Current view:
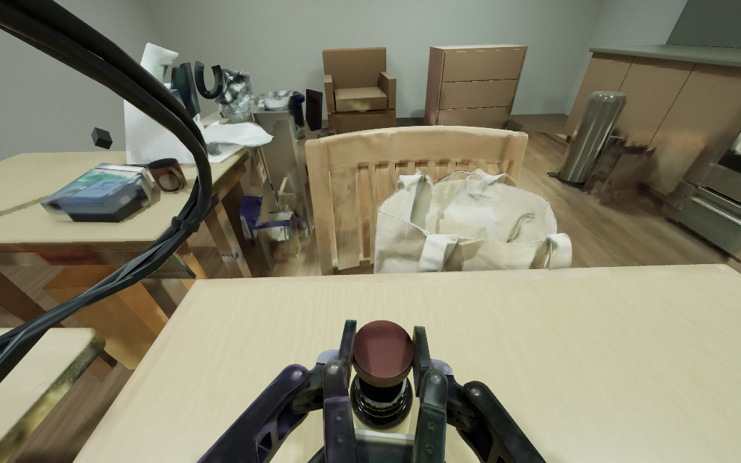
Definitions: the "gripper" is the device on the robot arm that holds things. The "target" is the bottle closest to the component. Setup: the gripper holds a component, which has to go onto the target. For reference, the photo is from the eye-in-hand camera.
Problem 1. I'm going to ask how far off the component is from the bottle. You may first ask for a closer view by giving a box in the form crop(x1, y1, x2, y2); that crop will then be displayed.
crop(330, 320, 450, 440)
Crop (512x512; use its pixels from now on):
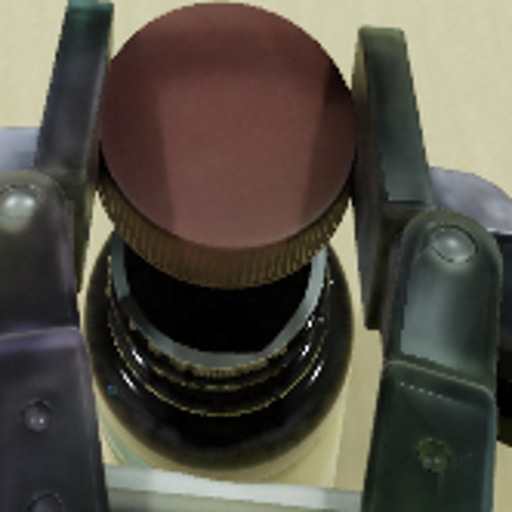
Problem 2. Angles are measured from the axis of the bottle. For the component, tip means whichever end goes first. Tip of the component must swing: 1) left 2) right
2
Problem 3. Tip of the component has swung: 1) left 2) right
1
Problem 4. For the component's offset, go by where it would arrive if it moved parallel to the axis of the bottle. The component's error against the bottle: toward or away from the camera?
Away
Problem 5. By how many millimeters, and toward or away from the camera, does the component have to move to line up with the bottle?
7.1 mm toward the camera.
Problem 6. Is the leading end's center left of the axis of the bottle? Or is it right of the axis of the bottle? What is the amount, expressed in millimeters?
1.0 mm right
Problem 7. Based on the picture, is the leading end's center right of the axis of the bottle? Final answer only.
Yes
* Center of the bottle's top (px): (217, 247)
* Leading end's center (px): (222, 149)
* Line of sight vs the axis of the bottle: 25°
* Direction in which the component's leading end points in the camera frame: [-0.04, 0.79, 0.61]
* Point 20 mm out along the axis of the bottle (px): (216, 184)
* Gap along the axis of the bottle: 17.1 mm
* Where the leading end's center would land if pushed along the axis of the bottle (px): (222, 204)
